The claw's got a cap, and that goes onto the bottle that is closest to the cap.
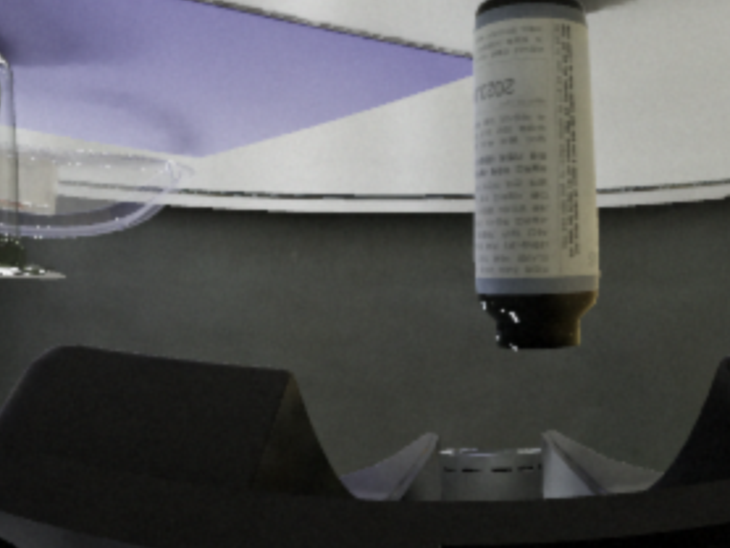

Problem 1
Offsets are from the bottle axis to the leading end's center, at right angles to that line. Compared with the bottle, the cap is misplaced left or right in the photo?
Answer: Left
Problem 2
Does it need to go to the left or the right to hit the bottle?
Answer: right
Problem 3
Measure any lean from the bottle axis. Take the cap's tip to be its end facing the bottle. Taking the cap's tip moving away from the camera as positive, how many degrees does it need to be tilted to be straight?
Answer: -10.6°
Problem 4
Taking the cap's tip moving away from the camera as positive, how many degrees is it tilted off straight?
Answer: 10.6°
